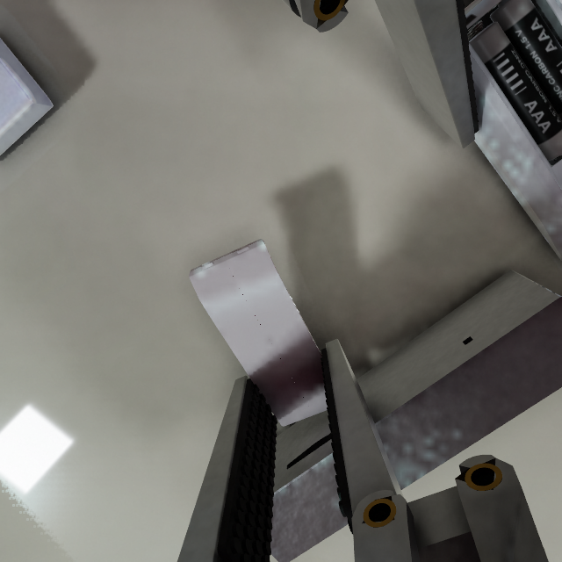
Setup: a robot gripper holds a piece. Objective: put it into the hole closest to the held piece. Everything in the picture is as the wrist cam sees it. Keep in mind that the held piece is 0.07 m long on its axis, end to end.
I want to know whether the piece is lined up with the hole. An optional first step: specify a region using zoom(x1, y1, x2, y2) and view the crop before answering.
zoom(170, 222, 510, 562)
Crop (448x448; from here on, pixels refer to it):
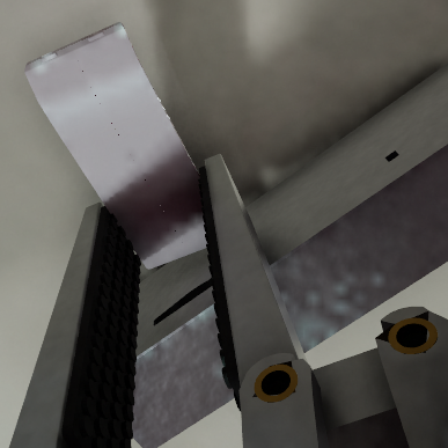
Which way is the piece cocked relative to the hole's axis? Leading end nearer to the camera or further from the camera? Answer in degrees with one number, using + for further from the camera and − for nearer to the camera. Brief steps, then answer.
If it were straight, the piece would be seen about 68° from end-on
It's seen about 48° from end-on
Its back end leans 68 - 48 = 20° nearer to the camera, so its leading end points further from the camera
=> 20
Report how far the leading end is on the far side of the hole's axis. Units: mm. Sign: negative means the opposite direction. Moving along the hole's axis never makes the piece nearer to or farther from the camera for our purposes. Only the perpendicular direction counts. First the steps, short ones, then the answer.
Leading end at (189, 251), hole at (192, 294)
Gap along the axis ≈ 4.1 mm
Pushed straight in, it lands at (198, 262)
Its miss has a component of 19.3 px further from the camera
Scale that way ≈ 1.61 px/mm
Offset = 19.3 / 1.61 = 12.0 mm
=> 12.0
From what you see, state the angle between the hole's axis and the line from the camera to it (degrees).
65
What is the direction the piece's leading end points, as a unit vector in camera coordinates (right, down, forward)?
[0.41, 0.79, 0.46]
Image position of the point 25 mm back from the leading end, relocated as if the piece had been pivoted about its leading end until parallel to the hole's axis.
(131, 185)
